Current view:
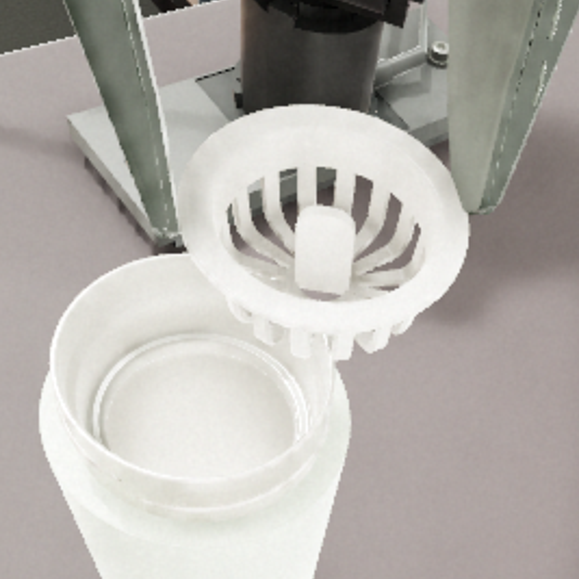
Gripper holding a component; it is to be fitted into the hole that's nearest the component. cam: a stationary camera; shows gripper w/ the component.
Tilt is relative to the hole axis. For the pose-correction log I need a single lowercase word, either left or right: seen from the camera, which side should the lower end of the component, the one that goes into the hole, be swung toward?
left
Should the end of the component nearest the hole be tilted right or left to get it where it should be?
left
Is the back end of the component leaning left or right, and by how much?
Left, 3°
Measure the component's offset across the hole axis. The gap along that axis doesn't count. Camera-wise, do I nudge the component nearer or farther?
nearer
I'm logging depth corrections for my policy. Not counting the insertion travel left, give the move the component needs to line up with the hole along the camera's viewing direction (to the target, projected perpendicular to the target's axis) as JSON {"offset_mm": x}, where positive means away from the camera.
{"offset_mm": -2.5}
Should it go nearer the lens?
Yes
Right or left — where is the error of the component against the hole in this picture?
Right
